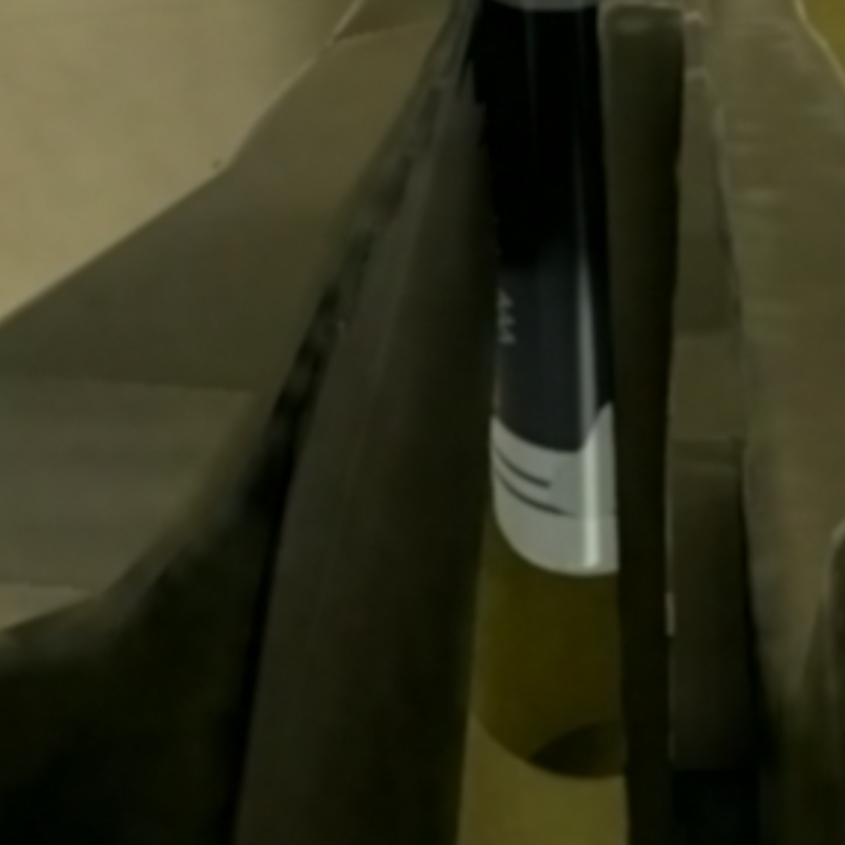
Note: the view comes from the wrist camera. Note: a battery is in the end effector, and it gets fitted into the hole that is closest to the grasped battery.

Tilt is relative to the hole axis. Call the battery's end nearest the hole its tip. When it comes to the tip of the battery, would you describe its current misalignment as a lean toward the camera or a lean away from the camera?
Toward
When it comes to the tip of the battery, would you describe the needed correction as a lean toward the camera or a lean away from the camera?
Away
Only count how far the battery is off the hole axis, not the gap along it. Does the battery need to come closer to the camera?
Yes.
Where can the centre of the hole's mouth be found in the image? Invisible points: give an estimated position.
(598, 637)
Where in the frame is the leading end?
(592, 509)
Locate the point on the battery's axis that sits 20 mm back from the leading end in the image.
(575, 213)
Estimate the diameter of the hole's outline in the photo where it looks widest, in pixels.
288
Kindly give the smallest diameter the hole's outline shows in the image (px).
270
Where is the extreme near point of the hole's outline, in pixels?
(609, 778)
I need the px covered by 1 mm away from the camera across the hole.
17.5
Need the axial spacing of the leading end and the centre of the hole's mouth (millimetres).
5.2
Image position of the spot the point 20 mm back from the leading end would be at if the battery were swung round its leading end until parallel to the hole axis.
(576, 303)
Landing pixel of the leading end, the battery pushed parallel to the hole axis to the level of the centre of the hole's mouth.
(596, 557)
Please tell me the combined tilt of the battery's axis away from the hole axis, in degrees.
17
